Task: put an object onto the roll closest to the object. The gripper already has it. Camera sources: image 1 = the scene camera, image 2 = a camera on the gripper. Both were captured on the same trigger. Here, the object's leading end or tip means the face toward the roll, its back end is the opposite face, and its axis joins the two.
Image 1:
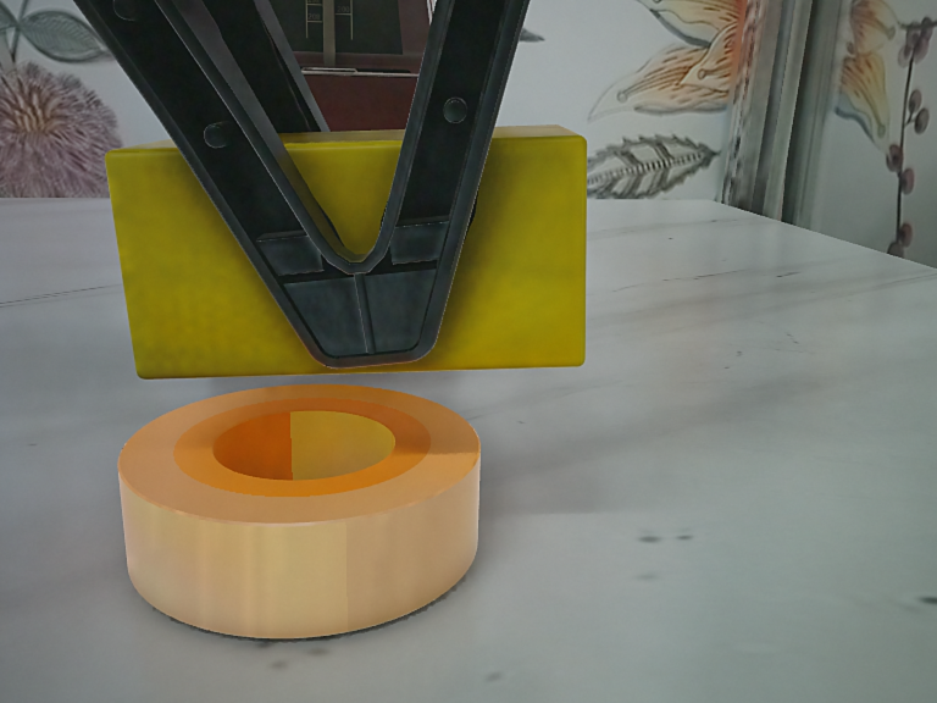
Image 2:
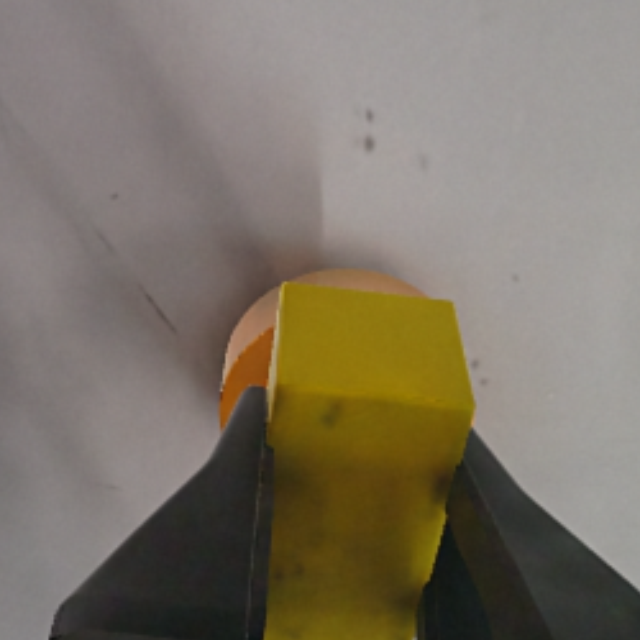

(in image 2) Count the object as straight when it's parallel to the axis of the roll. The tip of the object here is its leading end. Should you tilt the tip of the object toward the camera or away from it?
away
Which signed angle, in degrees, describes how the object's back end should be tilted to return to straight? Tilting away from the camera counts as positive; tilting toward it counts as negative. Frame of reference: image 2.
-3°
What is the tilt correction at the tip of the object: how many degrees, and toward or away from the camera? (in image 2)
3° away from the camera
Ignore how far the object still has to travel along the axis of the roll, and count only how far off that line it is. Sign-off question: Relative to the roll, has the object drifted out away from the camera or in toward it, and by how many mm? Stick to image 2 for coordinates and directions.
In toward the camera, 10 mm
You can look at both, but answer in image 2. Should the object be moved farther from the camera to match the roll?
Yes
